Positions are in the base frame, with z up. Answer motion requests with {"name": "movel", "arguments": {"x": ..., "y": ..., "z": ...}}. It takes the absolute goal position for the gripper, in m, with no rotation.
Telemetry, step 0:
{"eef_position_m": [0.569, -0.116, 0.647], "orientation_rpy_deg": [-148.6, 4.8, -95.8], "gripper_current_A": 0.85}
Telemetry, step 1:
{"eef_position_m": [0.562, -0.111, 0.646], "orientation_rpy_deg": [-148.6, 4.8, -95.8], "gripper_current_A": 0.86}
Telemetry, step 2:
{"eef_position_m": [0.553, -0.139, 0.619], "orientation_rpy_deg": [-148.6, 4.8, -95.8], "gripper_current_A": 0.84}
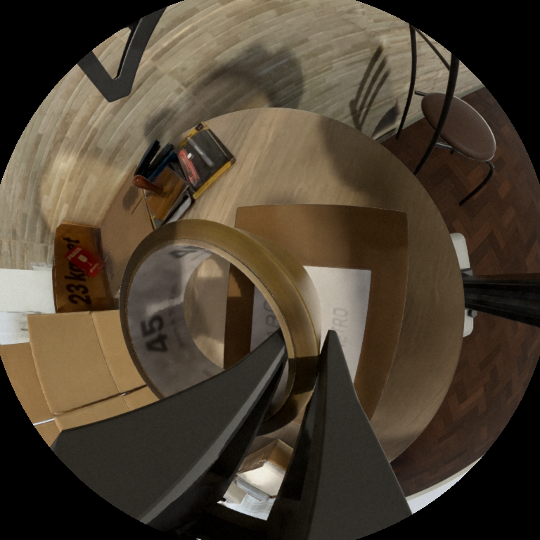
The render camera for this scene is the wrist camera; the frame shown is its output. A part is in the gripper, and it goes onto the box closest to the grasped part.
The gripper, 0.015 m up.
{"name": "movel", "arguments": {"x": 0.553, "y": -0.139, "z": 0.634}}
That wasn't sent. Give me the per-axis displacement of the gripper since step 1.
[-0.009, -0.028, -0.027]
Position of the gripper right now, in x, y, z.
[0.553, -0.139, 0.619]
